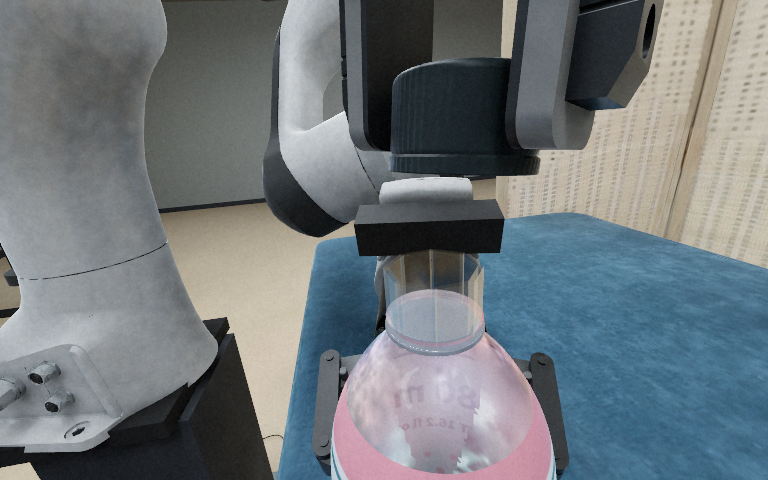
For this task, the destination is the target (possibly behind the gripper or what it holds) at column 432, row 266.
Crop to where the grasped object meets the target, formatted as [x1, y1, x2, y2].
[350, 0, 720, 370]
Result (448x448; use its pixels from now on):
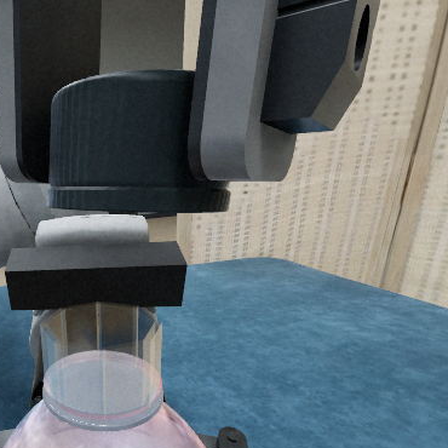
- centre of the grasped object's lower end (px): (132, 208)
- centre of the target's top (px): (100, 322)
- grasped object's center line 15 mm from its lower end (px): (139, 118)
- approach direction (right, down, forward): [0.08, 0.94, 0.32]
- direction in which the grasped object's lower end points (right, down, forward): [-0.01, 0.97, 0.25]
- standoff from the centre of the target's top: 24 mm
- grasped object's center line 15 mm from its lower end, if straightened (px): (133, 117)
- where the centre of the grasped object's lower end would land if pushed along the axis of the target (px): (132, 331)
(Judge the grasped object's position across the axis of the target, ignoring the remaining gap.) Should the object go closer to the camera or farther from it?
Farther
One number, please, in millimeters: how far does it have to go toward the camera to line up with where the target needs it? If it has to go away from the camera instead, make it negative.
-4 mm
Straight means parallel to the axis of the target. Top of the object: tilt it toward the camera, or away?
Toward
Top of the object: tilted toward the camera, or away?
Away
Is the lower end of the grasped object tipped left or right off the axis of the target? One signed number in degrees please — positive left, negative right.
4
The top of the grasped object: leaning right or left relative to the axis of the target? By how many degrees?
right, 4 degrees
